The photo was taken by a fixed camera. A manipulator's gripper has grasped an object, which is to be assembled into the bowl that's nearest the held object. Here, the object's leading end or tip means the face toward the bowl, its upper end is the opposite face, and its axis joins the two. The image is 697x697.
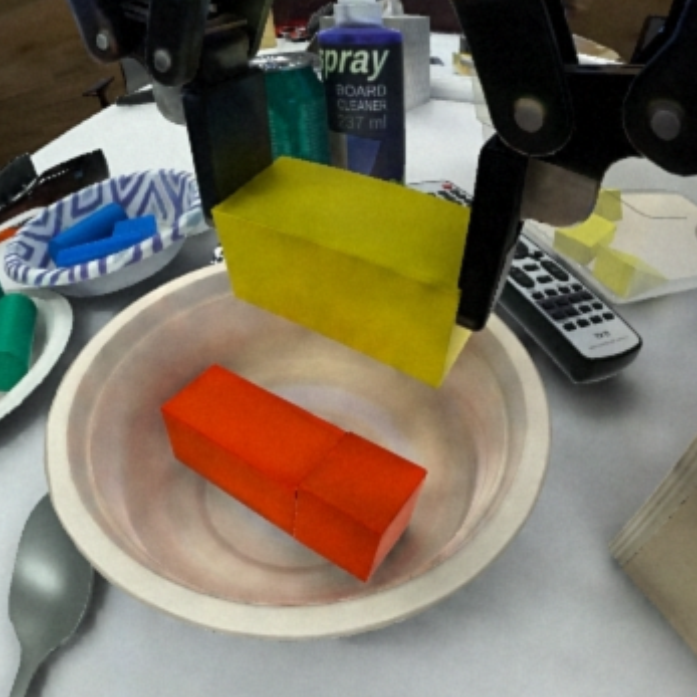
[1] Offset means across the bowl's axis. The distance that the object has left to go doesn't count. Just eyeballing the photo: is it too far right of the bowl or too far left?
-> It's too far right.
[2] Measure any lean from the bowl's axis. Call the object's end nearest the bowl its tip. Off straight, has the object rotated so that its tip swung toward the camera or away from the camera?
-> Away from the camera
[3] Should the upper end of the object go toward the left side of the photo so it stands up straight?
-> No
